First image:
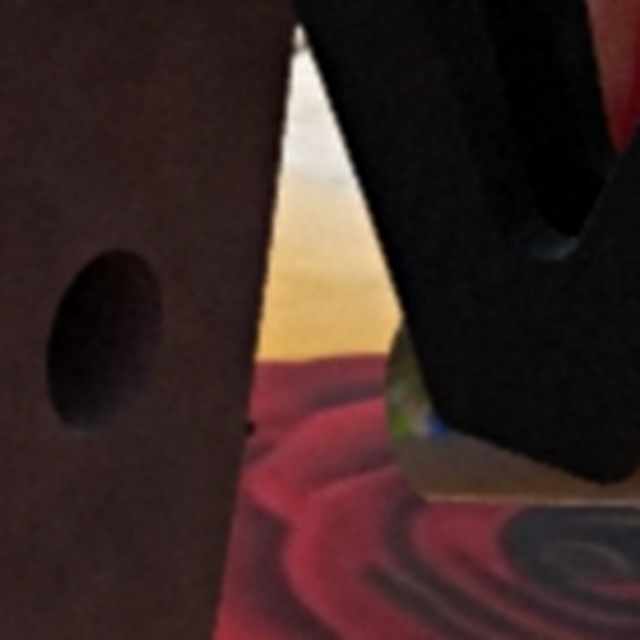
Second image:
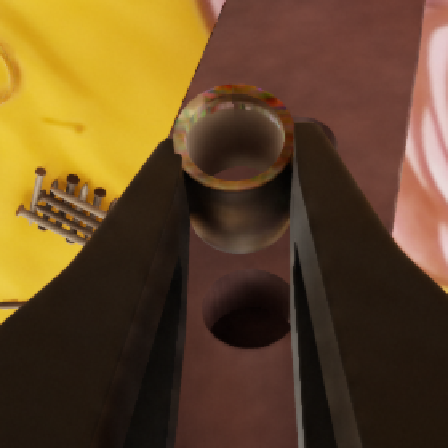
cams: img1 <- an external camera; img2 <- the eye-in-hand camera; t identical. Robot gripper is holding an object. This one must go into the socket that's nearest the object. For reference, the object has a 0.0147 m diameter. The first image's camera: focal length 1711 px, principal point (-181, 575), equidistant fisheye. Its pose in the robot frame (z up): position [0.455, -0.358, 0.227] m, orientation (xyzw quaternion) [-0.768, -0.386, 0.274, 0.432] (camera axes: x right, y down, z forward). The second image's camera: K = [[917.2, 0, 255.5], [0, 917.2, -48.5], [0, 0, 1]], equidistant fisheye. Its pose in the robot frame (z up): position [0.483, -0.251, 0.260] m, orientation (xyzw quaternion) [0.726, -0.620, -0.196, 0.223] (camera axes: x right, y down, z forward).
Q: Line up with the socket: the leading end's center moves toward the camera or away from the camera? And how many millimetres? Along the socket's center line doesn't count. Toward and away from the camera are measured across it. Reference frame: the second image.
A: 2.6 mm away
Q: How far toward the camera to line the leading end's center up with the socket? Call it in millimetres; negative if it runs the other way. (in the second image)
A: -2.6
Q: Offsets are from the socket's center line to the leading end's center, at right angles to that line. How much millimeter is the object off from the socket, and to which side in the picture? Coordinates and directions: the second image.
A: 0.6 mm to the left
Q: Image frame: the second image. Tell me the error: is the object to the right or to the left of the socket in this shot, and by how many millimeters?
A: To the left, 0.6 millimeters
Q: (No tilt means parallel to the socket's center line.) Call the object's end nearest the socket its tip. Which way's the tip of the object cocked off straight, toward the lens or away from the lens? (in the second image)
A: Away
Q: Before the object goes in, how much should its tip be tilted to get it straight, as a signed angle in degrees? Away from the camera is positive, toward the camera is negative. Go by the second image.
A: -15°
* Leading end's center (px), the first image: (435, 398)
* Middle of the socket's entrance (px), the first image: (106, 343)
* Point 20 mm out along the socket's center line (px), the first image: (313, 399)
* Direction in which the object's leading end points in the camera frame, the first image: [-0.64, -0.05, 0.76]
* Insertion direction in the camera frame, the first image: [-0.69, -0.29, 0.66]
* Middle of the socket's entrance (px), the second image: (249, 307)
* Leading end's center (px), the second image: (240, 204)
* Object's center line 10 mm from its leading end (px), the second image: (237, 173)
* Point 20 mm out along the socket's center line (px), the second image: (246, 234)
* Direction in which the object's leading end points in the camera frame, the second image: [0.02, 0.64, 0.76]
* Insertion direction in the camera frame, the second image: [0.02, 0.82, 0.57]
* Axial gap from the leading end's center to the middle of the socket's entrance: 30.2 mm
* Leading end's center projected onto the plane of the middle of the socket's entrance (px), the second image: (246, 321)
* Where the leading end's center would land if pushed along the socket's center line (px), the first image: (109, 311)
